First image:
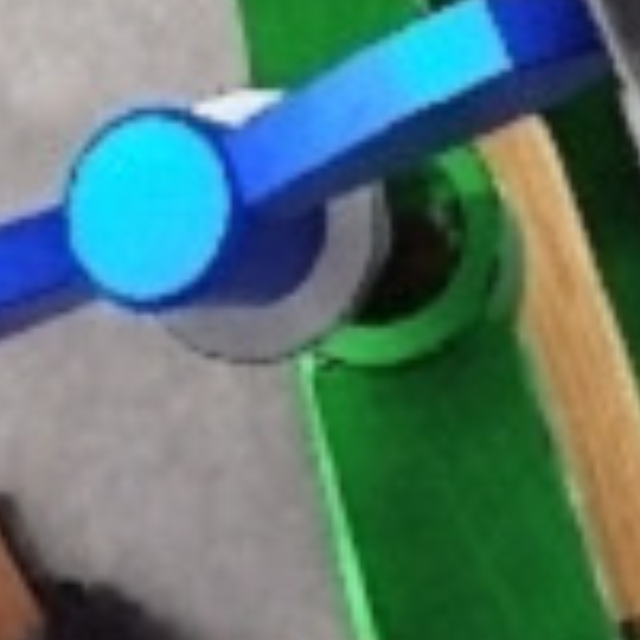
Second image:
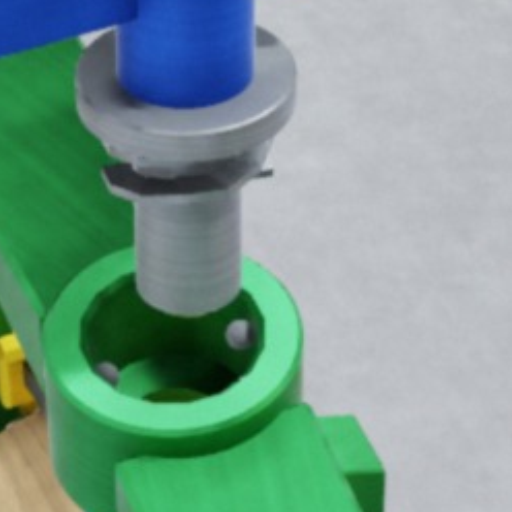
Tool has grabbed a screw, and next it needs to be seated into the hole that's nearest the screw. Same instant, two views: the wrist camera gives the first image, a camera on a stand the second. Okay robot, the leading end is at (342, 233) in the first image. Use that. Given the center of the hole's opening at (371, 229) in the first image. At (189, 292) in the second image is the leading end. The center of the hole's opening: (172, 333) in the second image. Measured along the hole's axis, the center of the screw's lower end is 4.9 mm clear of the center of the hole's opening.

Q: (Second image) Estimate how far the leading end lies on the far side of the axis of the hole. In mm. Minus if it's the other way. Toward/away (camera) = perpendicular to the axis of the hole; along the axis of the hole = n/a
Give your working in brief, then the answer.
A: The second image: leading end at (189, 292), hole at (172, 333)
The first image: leading end at (342, 233), hole at (371, 229)
Let g be the gap along the axis, d the offset away from the second image's camera, and s the offset to the right in the second image
s ≈ 2.0 mm
In the second image it looks 4.5 mm out along the axis: 0.66 g + 0.75 d = 4.5
In the first image it looks 2.0 mm out along the axis: 0.32 g - 0.6 d + 0.73 s = 2.0
Solving: g = 4.9 mm, d = 1.7 mm
Final answer: 1.7

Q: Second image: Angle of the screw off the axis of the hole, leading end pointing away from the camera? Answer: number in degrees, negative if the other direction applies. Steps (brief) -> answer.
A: Leading end at (189, 292)
30 mm back along its center line: (185, 73)
If it were straight, that would be at (182, 105)
The difference has a component of 35.8 px away from the camera
At about 6.52 px/mm, that's 35.8 / 6.52 = 5.5 mm
Its back end leans asin(5.5 / 30) = 11° that way, so its leading end points towards the camera
Final answer: -11

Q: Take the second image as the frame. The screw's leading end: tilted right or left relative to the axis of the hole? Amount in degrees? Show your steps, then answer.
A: Leading end at (189, 292)
30 mm back along its center line: (185, 73)
If it were straight, that would be at (182, 105)
The difference has a component of 4.2 px right
At about 9.29 px/mm, that's 4.2 / 9.29 = 0.5 mm
Its back end leans asin(0.5 / 30) = 1° that way, so its leading end points left
Final answer: left, 1°
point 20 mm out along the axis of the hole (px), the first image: (326, 183)
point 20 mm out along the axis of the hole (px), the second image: (168, 213)
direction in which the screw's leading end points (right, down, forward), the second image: [0.04, 0.79, 0.62]
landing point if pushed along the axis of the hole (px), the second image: (189, 321)
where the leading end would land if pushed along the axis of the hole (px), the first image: (353, 243)

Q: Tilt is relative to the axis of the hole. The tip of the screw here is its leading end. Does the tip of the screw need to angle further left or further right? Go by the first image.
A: Further left

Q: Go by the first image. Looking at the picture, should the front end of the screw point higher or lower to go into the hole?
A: lower

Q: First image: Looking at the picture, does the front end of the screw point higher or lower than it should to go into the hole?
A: higher
